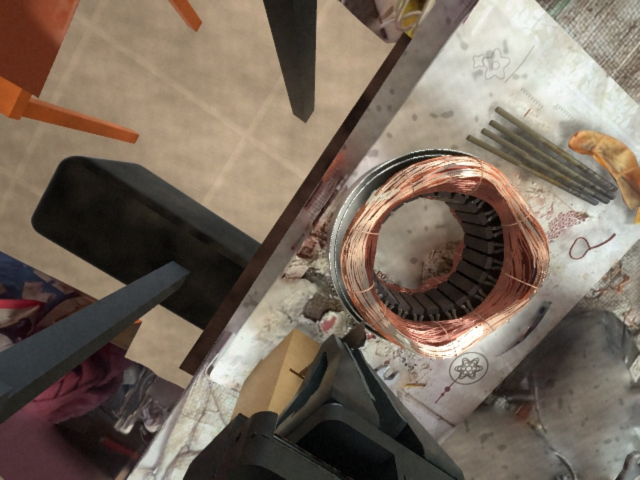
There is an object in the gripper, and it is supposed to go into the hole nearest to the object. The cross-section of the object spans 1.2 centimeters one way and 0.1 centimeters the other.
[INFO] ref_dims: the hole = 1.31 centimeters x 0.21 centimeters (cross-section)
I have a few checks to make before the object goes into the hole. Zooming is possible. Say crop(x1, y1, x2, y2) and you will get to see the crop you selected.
crop(250, 320, 350, 420)
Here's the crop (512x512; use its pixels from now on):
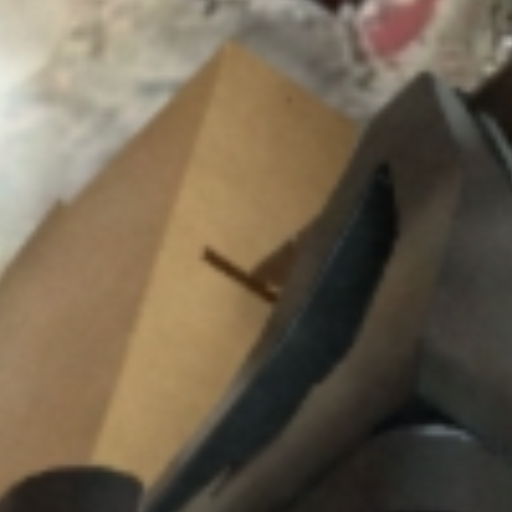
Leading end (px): [288, 289]
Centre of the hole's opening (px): [242, 277]
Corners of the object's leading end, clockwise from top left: [250, 270], [325, 302], [325, 309], [249, 277]
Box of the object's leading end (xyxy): [249, 270, 325, 309]
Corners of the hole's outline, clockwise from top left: [204, 245], [283, 296], [280, 310], [201, 258]
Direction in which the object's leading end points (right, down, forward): [-0.58, 0.69, 0.42]
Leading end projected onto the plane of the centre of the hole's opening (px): [263, 311]
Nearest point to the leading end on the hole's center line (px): [266, 256]

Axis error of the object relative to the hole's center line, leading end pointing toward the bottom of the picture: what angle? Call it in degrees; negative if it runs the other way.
0

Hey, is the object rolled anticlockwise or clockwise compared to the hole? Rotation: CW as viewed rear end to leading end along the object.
Anticlockwise

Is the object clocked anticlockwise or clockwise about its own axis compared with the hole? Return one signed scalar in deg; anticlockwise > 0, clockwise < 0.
11
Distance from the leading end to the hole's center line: 5.0 mm
